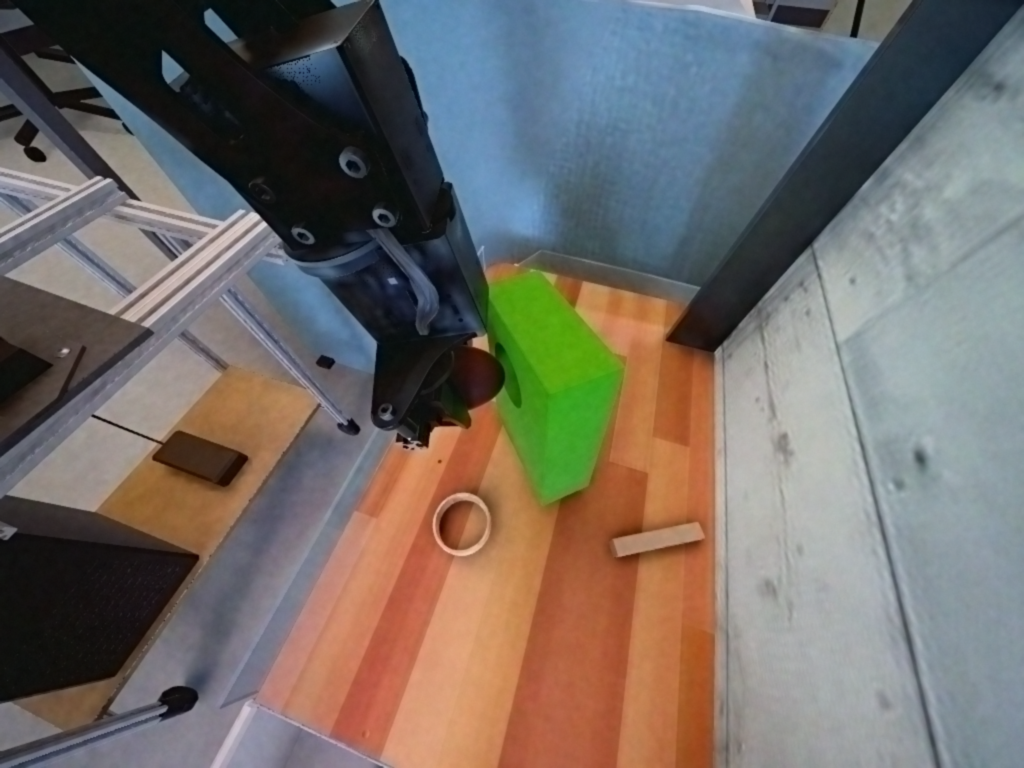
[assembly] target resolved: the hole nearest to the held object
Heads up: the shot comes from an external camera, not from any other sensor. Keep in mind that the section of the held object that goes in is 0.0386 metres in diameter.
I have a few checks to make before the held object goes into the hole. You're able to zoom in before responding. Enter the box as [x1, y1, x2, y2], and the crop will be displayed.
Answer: [410, 320, 560, 470]
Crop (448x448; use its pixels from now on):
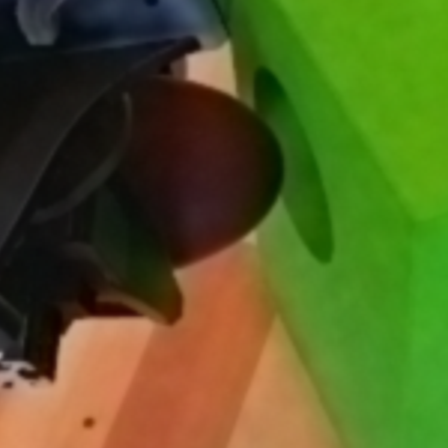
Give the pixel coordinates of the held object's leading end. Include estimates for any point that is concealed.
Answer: (284, 162)
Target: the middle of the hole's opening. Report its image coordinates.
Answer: (291, 166)
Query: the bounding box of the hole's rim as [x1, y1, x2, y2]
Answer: [253, 66, 333, 264]
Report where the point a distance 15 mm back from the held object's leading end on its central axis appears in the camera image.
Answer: (205, 169)
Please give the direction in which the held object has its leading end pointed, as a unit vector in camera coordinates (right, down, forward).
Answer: [1.00, -0.09, 0.00]
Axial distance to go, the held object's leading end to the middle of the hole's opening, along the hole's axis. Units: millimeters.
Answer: 3.1 mm
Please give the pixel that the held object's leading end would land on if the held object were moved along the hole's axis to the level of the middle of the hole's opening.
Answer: (299, 157)
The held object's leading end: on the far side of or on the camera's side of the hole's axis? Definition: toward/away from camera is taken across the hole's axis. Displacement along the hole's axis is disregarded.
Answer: Camera's side
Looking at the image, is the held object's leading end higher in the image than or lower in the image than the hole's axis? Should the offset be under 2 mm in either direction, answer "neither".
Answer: neither
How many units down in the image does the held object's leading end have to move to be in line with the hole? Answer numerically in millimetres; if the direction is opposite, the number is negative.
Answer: 1.1
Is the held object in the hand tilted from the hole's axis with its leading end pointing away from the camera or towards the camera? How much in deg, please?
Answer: 13° towards
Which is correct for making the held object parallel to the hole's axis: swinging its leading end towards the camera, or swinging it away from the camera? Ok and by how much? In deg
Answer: 13° away
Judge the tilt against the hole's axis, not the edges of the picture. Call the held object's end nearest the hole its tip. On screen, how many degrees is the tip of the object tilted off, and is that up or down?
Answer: 14°, down
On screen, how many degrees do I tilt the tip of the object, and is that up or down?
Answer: 14°, up
